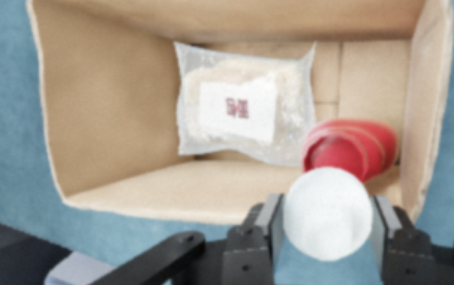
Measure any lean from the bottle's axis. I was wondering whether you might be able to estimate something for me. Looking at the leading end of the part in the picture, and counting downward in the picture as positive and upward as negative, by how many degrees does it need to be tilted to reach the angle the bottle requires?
+4°
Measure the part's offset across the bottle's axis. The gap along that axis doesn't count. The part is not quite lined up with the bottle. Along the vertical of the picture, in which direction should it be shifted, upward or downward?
Upward
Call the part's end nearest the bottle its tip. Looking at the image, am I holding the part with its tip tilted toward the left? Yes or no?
Yes
